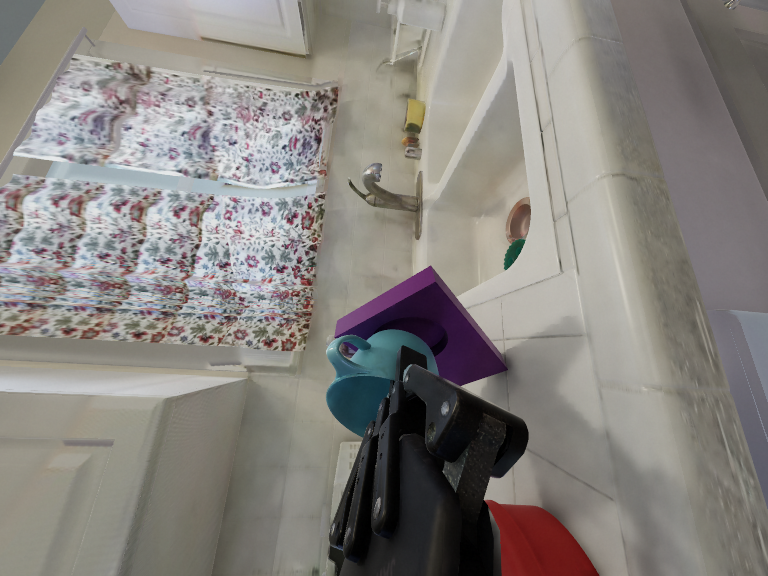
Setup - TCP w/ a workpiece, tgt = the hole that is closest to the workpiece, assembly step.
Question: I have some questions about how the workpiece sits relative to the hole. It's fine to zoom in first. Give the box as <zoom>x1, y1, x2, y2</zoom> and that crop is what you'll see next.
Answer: <zoom>310, 240, 510, 440</zoom>
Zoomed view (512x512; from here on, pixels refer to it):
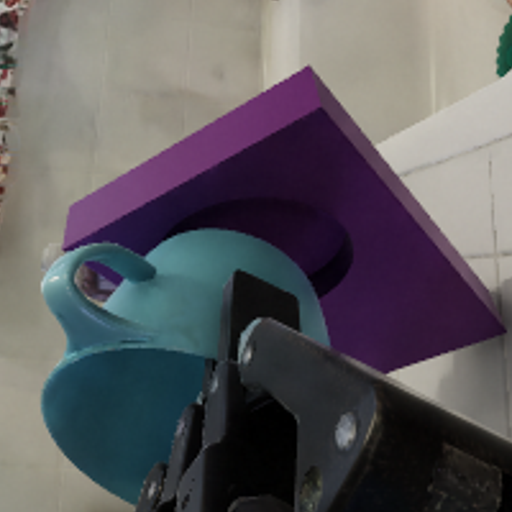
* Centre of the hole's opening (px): (253, 263)
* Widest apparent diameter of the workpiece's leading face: 168 px
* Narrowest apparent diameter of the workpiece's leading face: 111 px
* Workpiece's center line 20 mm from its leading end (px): (219, 330)
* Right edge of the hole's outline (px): (353, 254)
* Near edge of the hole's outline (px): (248, 197)
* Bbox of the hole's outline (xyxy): [155, 197, 353, 316]
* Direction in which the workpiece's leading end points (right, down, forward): [0.24, -0.54, 0.81]
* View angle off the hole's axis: 54 deg
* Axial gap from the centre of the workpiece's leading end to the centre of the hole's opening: 11.5 mm
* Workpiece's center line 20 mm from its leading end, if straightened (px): (232, 335)
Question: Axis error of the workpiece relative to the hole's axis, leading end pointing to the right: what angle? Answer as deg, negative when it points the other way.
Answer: +14
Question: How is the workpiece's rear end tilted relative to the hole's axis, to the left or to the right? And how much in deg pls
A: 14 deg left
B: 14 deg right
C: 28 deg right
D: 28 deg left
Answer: A
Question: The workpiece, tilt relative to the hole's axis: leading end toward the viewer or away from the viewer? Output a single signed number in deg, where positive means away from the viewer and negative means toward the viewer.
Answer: +9
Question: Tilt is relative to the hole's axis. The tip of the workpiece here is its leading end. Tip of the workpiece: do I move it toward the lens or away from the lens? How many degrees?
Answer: Toward the lens, 9°
